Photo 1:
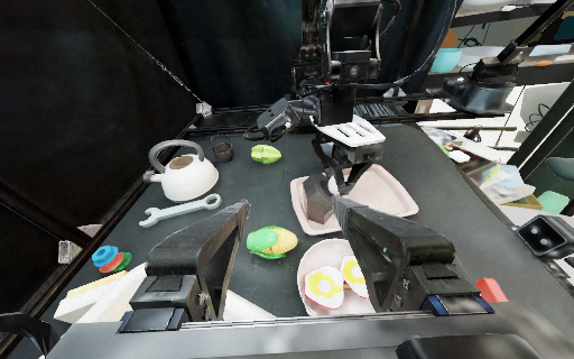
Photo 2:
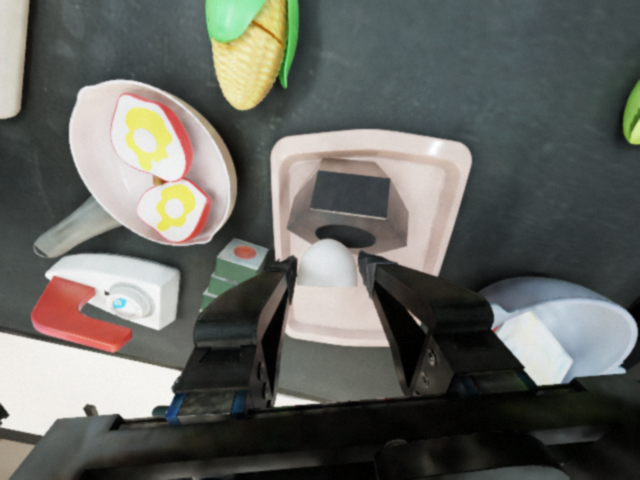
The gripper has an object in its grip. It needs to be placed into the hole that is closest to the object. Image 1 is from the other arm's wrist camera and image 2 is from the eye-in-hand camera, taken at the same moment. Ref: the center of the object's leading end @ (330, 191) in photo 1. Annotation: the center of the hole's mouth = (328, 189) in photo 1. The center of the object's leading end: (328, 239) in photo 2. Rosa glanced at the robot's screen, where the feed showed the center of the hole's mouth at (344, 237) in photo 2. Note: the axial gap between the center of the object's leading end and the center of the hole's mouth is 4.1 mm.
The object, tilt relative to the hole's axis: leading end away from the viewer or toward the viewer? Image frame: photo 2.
Toward
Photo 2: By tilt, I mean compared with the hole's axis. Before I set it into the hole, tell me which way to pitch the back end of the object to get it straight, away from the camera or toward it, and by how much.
Toward the camera by 9°
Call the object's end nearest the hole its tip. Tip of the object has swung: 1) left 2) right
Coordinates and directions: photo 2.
1
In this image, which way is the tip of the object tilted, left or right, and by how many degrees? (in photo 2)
Left, 8 degrees
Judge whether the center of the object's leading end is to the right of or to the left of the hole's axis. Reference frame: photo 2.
Left
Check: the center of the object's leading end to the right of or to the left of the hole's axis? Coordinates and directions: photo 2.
Left
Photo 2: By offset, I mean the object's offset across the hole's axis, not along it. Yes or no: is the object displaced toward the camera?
Yes
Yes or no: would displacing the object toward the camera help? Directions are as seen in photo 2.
No
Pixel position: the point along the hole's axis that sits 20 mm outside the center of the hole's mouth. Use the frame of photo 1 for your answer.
(336, 182)
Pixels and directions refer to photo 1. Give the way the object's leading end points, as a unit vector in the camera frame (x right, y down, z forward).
[-0.71, 0.62, 0.33]
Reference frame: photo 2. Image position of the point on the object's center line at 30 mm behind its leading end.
(326, 285)
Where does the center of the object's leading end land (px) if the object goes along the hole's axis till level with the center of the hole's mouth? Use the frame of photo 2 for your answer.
(329, 233)
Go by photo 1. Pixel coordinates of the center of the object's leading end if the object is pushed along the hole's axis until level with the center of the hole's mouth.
(328, 192)
